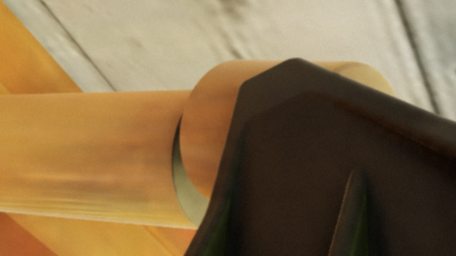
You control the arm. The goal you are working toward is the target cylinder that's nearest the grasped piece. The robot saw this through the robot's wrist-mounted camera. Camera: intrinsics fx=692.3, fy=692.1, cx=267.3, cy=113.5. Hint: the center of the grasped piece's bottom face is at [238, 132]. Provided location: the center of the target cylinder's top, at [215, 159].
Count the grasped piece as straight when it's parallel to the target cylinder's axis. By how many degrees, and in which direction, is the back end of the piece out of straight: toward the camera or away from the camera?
17°, toward the camera
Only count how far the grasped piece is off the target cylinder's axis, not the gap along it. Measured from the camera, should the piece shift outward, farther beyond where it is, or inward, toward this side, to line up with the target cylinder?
Outward
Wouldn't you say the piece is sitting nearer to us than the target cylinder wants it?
Yes
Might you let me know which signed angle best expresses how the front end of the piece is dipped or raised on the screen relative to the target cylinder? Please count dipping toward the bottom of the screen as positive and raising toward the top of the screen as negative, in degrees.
-5°
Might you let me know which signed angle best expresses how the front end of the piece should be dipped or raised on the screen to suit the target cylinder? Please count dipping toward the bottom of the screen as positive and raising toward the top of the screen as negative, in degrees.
+5°
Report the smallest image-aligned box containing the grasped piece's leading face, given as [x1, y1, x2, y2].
[179, 59, 290, 205]
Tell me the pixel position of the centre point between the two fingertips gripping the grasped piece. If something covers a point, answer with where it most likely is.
[321, 115]
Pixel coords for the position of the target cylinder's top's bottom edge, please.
[213, 230]
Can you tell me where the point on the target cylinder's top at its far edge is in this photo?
[251, 159]
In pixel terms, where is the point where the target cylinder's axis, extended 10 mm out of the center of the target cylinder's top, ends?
[256, 160]
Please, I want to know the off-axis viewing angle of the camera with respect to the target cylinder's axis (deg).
57°
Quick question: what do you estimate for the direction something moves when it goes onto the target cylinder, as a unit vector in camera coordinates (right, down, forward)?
[-0.87, 0.01, 0.49]
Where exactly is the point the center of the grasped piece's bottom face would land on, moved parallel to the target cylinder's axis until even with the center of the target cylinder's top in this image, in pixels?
[199, 132]
